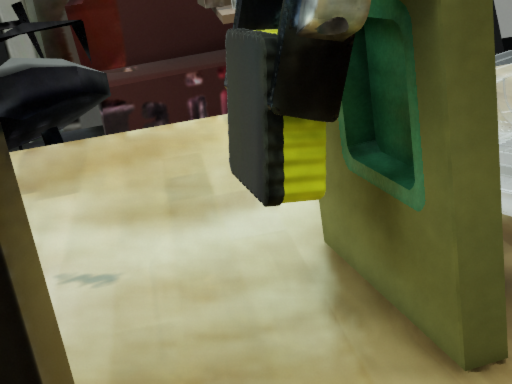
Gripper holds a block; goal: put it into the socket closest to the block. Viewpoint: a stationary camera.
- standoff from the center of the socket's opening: 22.0 mm
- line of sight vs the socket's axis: 67°
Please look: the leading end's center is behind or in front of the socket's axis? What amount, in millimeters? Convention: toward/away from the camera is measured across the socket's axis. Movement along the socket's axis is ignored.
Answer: 7.4 mm behind
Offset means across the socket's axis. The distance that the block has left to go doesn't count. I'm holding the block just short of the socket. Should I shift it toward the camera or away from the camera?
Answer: I should shift it toward the camera.
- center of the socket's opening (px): (371, 97)
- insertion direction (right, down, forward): [0.95, -0.22, 0.22]
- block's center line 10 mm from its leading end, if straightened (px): (272, 115)
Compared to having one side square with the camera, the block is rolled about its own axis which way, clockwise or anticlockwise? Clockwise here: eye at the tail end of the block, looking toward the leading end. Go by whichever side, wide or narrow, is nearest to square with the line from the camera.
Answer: clockwise
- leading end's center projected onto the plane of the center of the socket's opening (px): (362, 96)
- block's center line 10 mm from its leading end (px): (271, 111)
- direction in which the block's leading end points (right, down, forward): [0.97, -0.09, 0.24]
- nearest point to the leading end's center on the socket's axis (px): (308, 110)
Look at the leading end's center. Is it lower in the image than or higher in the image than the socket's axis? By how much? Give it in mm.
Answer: 1.0 mm higher
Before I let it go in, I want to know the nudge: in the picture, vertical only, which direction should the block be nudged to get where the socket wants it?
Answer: Down
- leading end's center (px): (300, 109)
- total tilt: 8°
